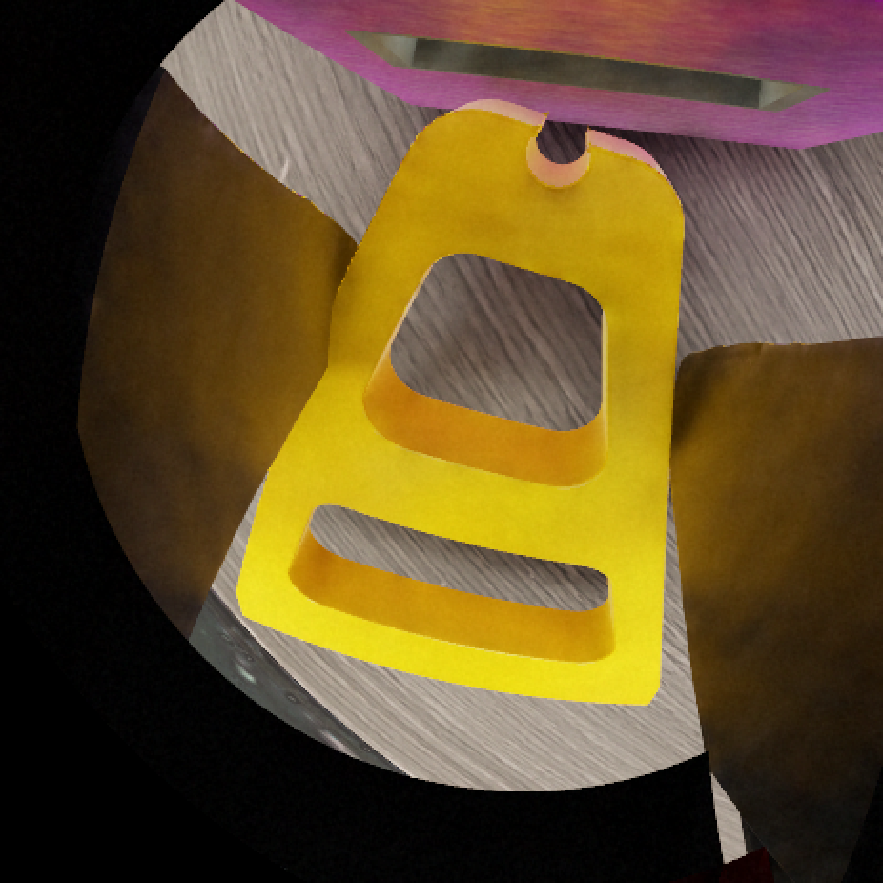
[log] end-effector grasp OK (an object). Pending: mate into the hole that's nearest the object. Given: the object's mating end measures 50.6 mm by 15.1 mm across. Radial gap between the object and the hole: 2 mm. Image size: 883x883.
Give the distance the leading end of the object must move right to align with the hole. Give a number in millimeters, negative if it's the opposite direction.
+1.5
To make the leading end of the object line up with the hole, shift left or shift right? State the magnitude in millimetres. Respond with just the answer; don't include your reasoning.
Right, 1.5 mm
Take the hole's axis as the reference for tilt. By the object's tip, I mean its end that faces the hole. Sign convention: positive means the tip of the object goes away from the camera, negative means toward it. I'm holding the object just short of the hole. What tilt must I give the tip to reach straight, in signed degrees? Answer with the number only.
14
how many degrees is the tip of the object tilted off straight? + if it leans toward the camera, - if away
+14°
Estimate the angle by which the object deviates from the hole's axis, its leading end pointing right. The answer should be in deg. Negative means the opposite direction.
+11
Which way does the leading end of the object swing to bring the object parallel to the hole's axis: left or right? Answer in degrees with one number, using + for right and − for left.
-11
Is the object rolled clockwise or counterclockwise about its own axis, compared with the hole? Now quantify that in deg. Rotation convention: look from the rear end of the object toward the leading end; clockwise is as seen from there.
Clockwise, 3°
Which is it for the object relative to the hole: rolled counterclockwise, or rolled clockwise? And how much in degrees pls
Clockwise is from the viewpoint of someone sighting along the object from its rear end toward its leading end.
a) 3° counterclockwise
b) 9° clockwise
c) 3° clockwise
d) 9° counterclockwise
c
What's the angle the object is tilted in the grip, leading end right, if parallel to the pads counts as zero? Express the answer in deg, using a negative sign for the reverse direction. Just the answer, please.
0
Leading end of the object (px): [567, 124]
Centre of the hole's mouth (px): [585, 73]
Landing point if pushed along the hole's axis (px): [574, 71]
